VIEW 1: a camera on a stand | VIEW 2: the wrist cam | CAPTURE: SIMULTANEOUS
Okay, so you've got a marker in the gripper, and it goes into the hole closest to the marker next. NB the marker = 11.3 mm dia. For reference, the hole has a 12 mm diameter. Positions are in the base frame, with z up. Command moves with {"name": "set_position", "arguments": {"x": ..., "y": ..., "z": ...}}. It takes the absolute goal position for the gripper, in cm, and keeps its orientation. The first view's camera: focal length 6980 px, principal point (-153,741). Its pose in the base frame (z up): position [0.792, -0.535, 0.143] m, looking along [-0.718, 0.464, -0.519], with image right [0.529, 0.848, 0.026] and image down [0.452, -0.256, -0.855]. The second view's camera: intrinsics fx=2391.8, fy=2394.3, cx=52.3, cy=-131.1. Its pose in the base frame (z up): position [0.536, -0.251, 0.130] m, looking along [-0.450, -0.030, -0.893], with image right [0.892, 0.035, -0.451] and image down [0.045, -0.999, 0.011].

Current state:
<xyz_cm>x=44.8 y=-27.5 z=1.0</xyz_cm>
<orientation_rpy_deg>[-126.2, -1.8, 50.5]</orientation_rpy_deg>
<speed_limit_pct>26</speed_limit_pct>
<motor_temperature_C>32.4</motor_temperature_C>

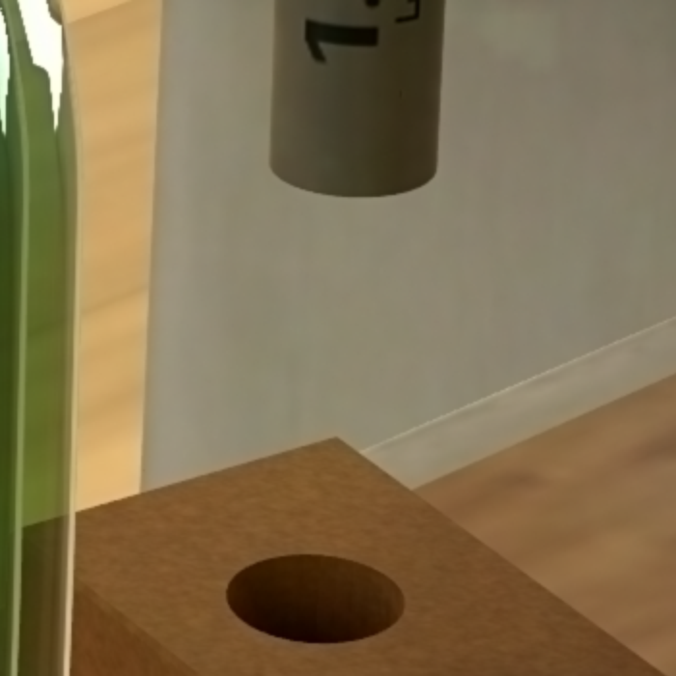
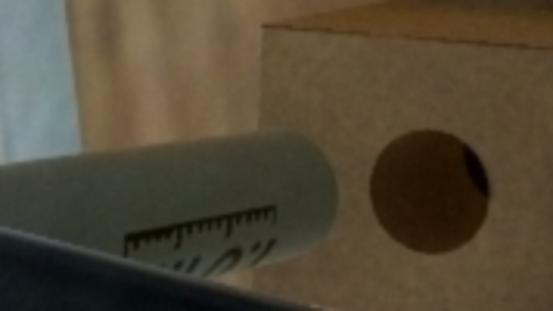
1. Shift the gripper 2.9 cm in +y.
{"name": "set_position", "arguments": {"x": 44.8, "y": -24.6, "z": 1.0}}

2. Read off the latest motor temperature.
32.4 C

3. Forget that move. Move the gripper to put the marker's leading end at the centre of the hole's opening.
{"name": "set_position", "arguments": {"x": 45.2, "y": -27.8, "z": -2.0}}
